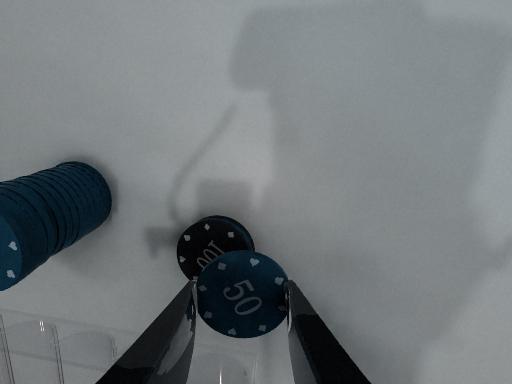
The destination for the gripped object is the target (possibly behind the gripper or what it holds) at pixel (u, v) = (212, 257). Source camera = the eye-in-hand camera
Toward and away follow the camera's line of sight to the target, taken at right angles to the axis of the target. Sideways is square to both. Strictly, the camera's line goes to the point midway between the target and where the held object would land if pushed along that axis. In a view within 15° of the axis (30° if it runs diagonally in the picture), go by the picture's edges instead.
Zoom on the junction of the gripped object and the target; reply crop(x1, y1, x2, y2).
crop(130, 114, 400, 384)
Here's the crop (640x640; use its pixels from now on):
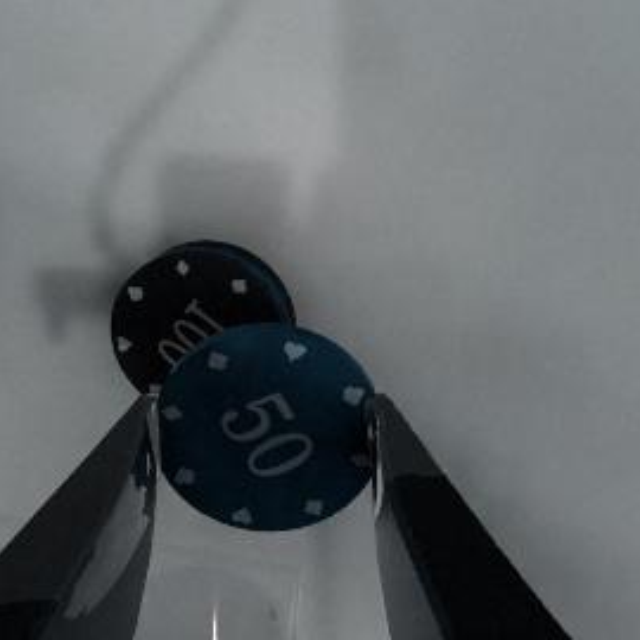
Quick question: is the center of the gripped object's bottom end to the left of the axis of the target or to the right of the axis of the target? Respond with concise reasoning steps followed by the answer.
Leading end at (268, 425), target at (195, 340)
Gap along the axis ≈ 23.9 mm
Pushed straight on, it lands at (290, 356)
Its miss has a component of 92.5 px right
Scale that way ≈ 4.77 px/mm
Offset = 92.5 / 4.77 = 19.4 mm
So: right
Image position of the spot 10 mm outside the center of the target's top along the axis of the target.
(179, 363)
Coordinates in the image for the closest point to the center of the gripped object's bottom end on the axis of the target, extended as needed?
(153, 404)
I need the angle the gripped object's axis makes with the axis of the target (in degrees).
8°
